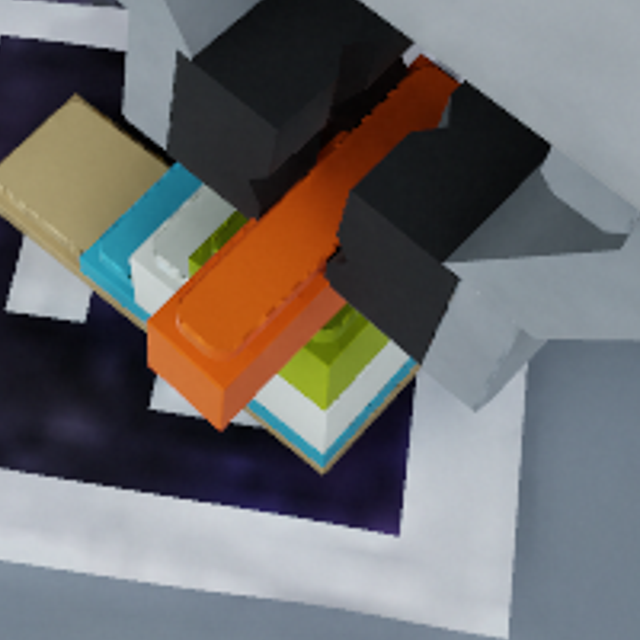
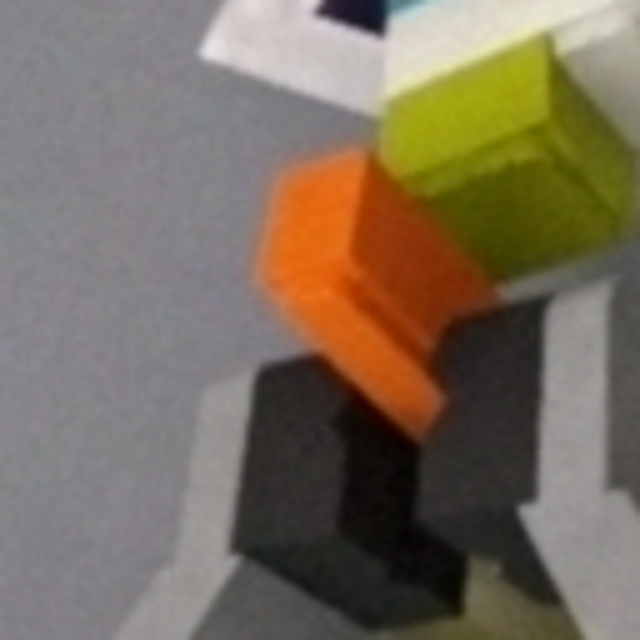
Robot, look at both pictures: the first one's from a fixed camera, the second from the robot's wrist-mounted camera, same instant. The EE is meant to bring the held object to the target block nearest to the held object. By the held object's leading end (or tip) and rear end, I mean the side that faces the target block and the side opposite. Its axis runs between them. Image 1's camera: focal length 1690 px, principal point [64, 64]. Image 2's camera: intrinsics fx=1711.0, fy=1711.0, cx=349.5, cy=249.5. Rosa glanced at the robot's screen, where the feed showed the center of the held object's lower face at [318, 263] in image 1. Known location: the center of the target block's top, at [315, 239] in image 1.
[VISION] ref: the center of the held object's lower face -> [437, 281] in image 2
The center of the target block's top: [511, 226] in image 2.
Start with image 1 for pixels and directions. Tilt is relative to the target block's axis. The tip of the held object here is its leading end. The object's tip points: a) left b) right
a
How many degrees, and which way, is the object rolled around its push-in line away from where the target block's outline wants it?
2° clockwise.
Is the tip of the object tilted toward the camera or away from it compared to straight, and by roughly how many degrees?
Away from the camera, 4°
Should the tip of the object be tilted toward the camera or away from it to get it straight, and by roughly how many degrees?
Toward the camera, 4°
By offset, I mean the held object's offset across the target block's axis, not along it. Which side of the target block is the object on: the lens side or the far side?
the lens side
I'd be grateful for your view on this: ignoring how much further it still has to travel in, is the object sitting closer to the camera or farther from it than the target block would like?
closer
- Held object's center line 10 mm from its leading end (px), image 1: [327, 210]
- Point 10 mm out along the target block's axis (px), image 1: [318, 180]
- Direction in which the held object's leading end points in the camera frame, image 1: [0.06, 0.50, 0.86]
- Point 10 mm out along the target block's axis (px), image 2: [511, 327]
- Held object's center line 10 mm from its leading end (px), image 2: [421, 390]
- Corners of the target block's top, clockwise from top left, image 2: [392, 206], [544, 147], [629, 245], [483, 295]
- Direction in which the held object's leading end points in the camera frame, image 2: [0.15, -0.80, 0.59]
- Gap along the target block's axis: 7.1 mm
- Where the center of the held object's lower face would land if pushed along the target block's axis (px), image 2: [440, 210]
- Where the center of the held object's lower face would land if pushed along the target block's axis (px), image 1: [316, 302]
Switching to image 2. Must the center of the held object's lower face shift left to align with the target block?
No
